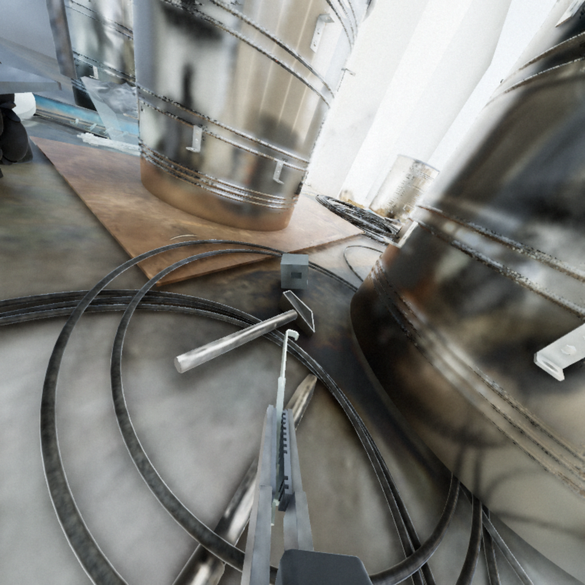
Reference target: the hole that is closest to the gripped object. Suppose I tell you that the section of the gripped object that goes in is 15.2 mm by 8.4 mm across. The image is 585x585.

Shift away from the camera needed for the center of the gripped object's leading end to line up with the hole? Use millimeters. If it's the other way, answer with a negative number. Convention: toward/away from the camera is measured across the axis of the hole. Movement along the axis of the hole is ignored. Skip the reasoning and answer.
+1.8
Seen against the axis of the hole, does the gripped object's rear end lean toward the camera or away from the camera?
Toward
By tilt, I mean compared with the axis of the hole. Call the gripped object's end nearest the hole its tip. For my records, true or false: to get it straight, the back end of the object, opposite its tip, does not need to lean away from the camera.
False
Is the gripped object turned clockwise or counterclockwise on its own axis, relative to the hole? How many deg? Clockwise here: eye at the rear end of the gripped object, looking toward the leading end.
Can't tell exactly from this view: somewhere between 28 degrees clockwise and 3 degrees counterclockwise. A closer look or another angle would help.
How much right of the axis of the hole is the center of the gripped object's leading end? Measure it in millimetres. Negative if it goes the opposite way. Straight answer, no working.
+0.5
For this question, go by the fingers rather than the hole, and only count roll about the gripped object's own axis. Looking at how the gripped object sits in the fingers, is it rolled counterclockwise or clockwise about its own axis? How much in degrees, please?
Can't tell exactly from this view: probably between 20 degrees clockwise and 11 degrees counterclockwise. I'd look again from closer, or from another side.
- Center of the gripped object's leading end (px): [291, 332]
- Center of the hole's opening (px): [296, 275]
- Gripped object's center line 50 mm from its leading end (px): [289, 368]
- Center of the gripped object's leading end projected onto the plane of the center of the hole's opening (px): [296, 274]
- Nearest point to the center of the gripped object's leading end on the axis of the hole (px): [291, 333]
